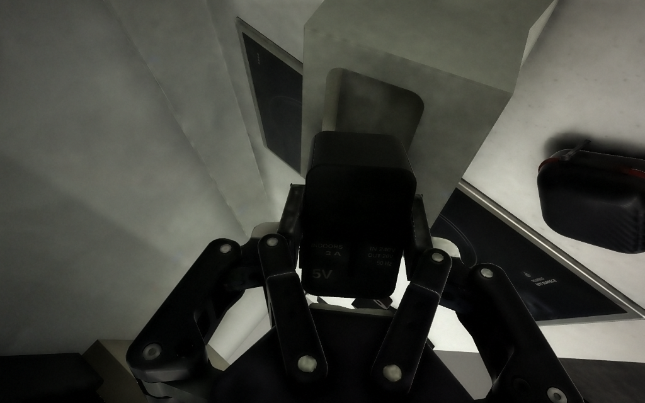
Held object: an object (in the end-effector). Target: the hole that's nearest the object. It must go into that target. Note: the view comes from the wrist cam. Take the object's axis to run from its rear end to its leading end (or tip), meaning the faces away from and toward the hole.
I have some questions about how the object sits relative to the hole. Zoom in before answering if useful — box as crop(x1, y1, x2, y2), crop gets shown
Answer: crop(250, 0, 580, 330)
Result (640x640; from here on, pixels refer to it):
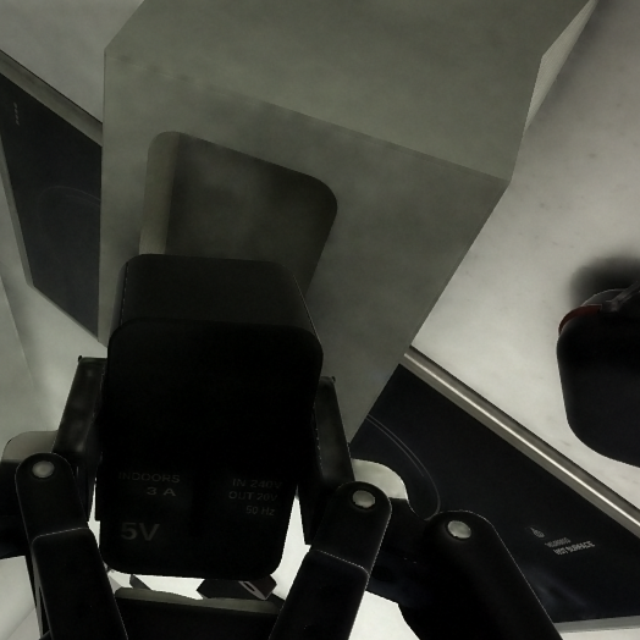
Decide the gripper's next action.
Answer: Tilt the object's rear end 14° left and 30° to the far side, pivoting on its leading end. Turn it 6° clockwise, as seen from its rear end. Shift the object 8 mm left and 22 mm to the near side. Then slide it straight in.
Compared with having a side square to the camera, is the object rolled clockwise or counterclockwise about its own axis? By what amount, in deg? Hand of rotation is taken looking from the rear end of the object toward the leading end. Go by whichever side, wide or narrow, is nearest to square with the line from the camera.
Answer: clockwise, 9°
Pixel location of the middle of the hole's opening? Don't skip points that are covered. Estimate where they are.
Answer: [221, 264]
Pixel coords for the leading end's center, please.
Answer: [196, 381]
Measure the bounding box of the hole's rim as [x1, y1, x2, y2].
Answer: [133, 121, 346, 373]
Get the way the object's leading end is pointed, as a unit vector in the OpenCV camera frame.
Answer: [0.03, -0.51, 0.86]
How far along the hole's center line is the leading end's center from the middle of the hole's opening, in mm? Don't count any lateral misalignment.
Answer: 24 mm
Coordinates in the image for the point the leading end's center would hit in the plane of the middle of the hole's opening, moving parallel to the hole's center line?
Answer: [225, 321]
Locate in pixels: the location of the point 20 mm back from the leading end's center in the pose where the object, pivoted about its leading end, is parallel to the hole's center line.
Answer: [169, 436]
